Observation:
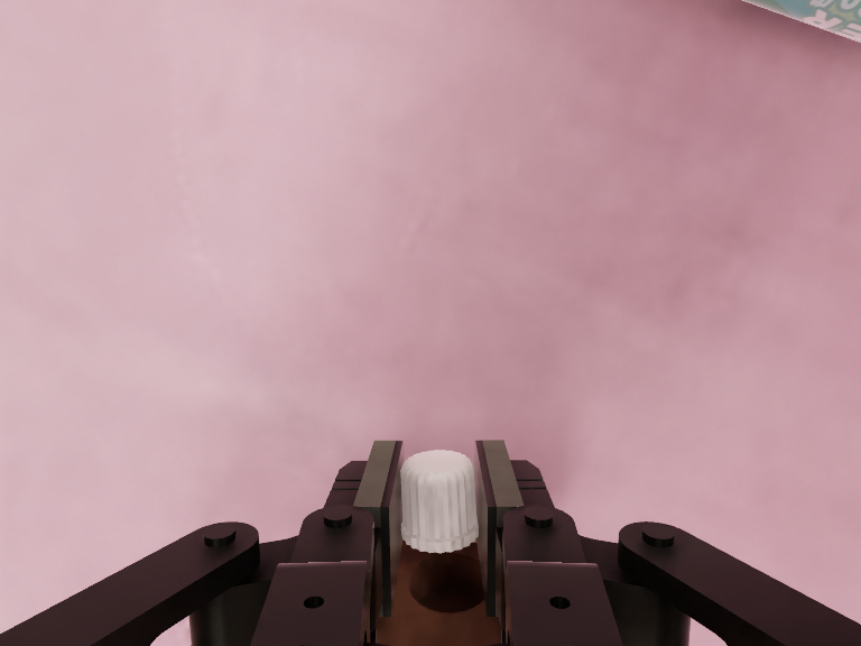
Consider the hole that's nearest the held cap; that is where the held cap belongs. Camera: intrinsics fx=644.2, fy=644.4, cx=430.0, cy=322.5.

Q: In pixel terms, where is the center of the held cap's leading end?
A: (440, 532)

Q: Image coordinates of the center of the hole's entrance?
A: (449, 581)

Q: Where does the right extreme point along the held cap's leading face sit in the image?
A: (479, 531)

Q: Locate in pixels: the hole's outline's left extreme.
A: (408, 582)

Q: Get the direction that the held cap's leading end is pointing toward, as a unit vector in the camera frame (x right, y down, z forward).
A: [0.05, 0.98, 0.18]

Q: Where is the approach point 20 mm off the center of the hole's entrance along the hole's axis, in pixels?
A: (446, 504)

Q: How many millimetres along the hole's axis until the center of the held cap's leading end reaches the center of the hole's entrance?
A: 9.0 mm

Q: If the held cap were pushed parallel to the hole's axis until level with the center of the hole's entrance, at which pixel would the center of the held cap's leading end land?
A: (441, 565)

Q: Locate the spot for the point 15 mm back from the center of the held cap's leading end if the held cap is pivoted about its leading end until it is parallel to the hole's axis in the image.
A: (437, 475)

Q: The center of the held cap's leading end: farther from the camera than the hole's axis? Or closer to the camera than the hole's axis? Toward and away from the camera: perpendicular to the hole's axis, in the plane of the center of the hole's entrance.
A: Farther

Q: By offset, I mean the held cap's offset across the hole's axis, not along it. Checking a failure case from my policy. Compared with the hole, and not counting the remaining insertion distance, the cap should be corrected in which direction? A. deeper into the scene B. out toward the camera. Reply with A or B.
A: B

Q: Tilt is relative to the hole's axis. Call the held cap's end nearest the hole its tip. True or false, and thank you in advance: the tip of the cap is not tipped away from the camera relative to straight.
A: True
